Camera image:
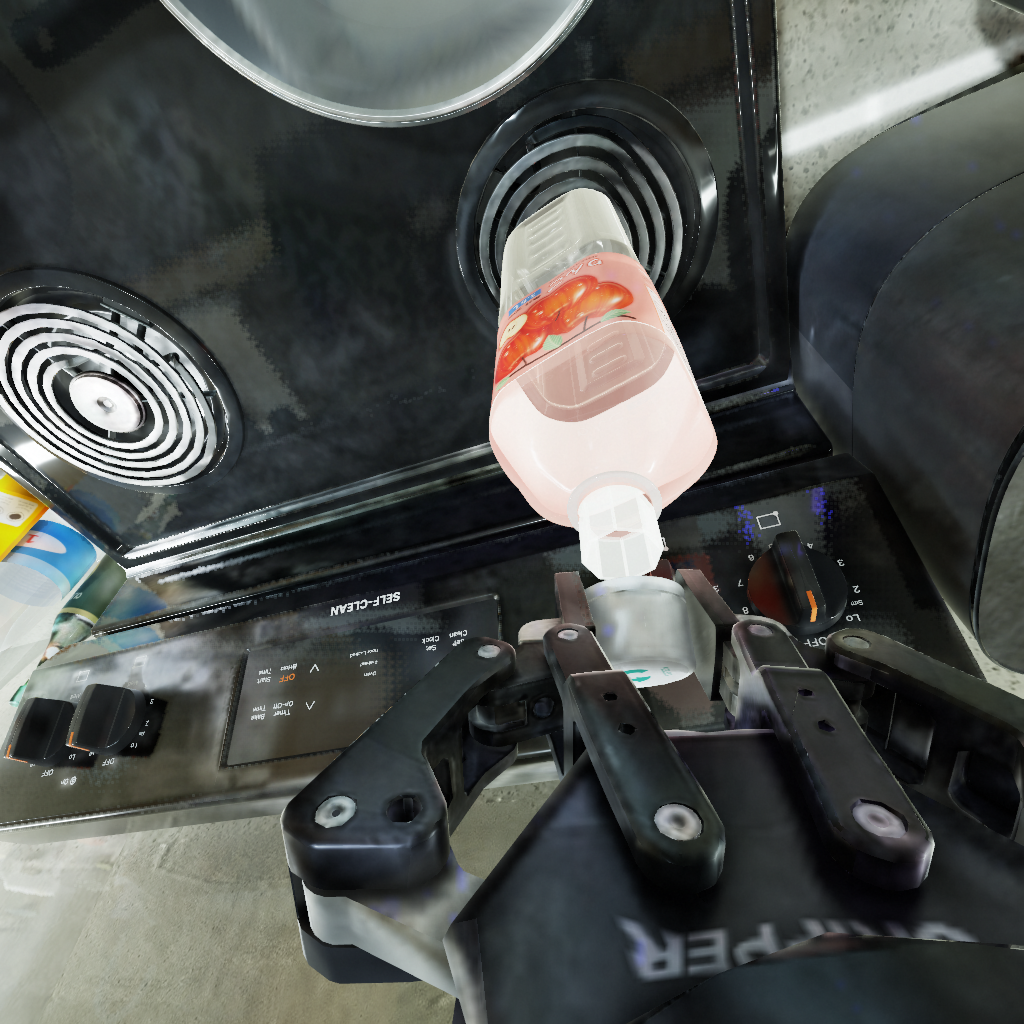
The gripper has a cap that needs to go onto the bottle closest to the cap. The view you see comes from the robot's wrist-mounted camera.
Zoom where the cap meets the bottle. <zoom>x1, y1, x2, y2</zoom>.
<zoom>450, 500, 720, 770</zoom>
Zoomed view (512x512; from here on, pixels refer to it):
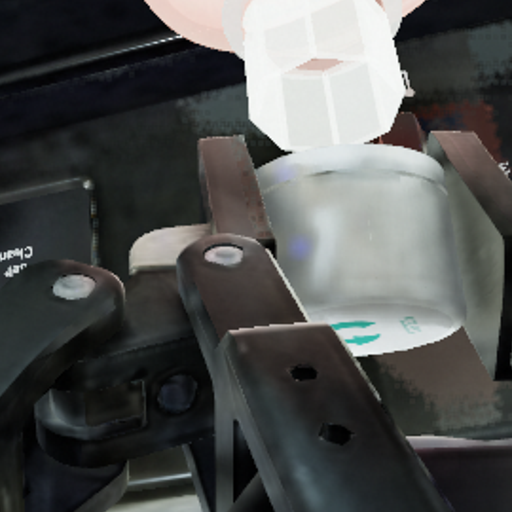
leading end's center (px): [341, 184]
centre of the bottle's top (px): [325, 106]
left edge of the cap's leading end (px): [241, 195]
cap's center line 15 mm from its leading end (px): [354, 277]
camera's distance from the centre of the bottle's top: 18.0 cm
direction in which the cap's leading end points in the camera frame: [-0.02, -0.85, 0.53]
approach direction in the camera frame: [0.02, -0.68, 0.74]
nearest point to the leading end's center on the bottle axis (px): [339, 185]
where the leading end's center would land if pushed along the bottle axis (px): [327, 104]
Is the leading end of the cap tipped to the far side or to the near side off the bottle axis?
near side
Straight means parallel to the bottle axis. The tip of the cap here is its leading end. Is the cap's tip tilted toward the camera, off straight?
Yes.
